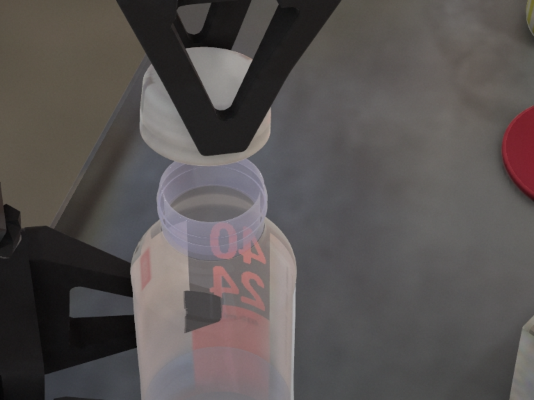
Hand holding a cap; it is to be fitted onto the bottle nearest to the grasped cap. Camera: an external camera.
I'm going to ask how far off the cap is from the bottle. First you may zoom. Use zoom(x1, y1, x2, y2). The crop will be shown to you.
zoom(80, 30, 340, 290)
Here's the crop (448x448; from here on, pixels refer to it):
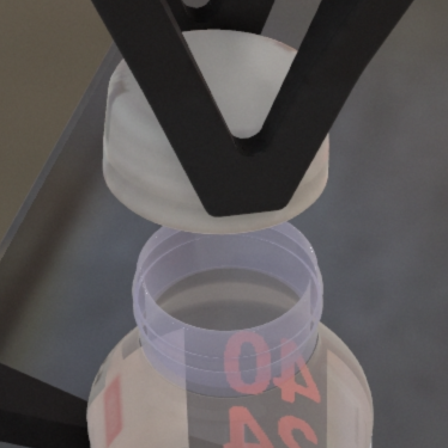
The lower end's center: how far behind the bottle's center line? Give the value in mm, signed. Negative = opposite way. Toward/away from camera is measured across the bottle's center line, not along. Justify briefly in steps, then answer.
Lower end at x=215, y=173, bottle at x=227, y=267
Gap along the axis ≈ 22.3 mm
Pushed straight on, it lands at x=218, y=257
Its miss has a component of 10.6 px away from the viewer
Scale that way ≈ 3.72 px/mm
Offset = 10.6 / 3.72 = 2.8 mm
So: 2.8
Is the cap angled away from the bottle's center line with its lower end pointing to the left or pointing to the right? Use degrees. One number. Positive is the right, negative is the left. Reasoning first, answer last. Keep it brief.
Lower end at x=215, y=173
20 mm back along its center line: x=218, y=81
If it were straight, that would be at x=213, y=93
The difference has a component of 5.4 px to the right
At about 5.54 px/mm, that's 5.4 / 5.54 = 1.0 mm
Its top leans asin(1.0 / 20) = 3° that way, so its lower end points to the left
So: -3
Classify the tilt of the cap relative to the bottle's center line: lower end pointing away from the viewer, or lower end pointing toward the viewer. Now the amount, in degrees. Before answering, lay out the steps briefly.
Lower end at x=215, y=173
20 mm back along its center line: x=218, y=81
If it were straight, that would be at x=213, y=93
The difference has a component of 12.7 px away from the viewer
At about 3.69 px/mm, that's 12.7 / 3.69 = 3.4 mm
Its top leans asin(3.4 / 20) = 10° that way, so its lower end points toward the viewer
So: 10° toward
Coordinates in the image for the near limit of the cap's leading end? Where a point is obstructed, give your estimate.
x=218, y=238
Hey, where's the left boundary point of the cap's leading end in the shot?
x=102, y=171
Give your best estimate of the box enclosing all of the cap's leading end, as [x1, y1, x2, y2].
[102, 113, 327, 238]
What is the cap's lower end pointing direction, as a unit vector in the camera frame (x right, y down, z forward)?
[-0.05, 0.81, 0.59]
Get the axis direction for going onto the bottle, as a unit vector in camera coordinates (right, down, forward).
[-0.01, 0.69, 0.72]
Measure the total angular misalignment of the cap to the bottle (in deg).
10
